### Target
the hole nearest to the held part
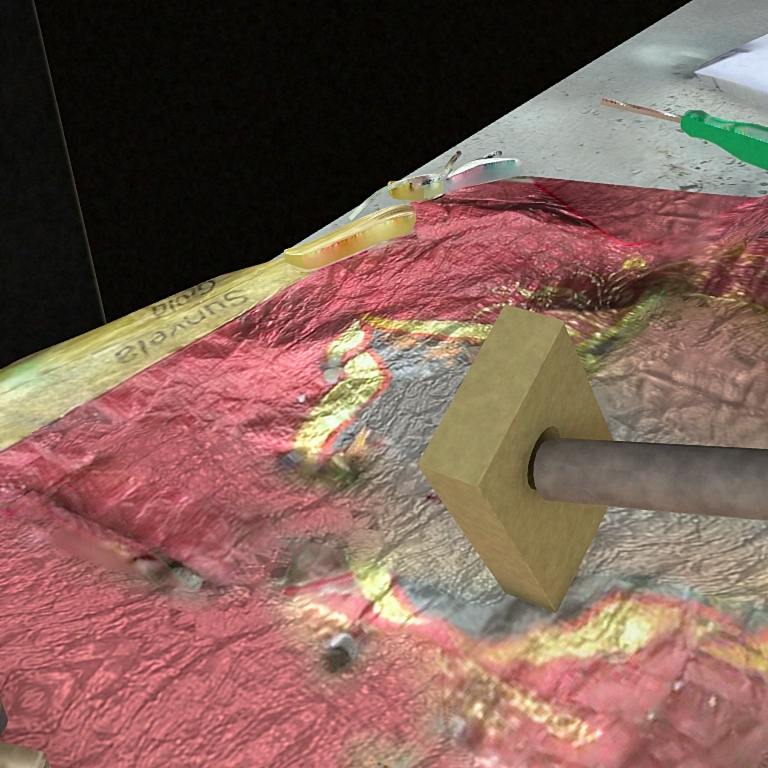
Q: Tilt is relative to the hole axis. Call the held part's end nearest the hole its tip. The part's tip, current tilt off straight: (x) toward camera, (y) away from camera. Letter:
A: y

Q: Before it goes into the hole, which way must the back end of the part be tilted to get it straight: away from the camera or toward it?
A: The back end must be tilted 12° away from the camera.

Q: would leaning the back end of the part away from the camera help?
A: yes

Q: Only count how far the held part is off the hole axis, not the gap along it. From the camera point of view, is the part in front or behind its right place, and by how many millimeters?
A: In front, 4.2 mm

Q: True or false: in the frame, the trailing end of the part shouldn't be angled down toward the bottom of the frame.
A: False

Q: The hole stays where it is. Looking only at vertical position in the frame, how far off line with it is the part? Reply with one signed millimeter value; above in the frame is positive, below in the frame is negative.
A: -2.9 mm

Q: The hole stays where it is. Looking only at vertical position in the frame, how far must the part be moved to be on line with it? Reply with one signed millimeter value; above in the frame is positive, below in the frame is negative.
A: +2.9 mm
